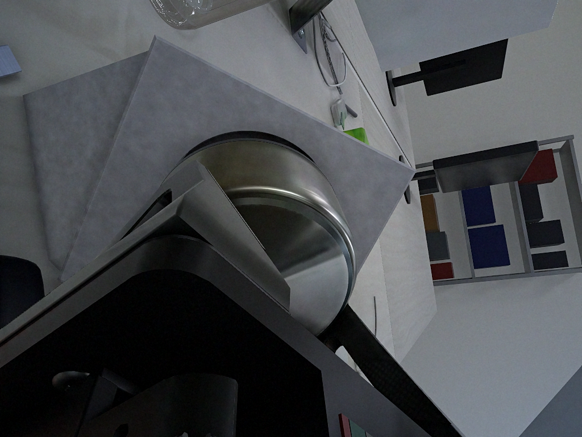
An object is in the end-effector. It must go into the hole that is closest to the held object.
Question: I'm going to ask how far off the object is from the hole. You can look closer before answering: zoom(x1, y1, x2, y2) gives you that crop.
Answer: zoom(110, 40, 390, 320)
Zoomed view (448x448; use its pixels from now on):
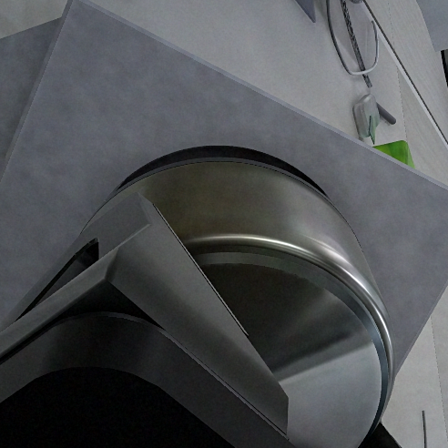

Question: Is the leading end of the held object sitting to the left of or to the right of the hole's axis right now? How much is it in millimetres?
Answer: Left, 0.1 mm

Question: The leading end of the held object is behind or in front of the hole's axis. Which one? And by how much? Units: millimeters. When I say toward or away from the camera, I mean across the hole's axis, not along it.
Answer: In front, 1.2 mm

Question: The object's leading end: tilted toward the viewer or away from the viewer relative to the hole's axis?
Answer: Toward
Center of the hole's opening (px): (220, 286)
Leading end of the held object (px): (219, 297)
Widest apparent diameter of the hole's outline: 280 px
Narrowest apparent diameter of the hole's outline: 267 px
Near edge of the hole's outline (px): (228, 145)
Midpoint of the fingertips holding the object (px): (251, 335)
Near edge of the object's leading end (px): (229, 156)
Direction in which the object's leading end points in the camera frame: [-0.12, -0.51, 0.85]
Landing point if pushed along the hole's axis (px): (220, 282)
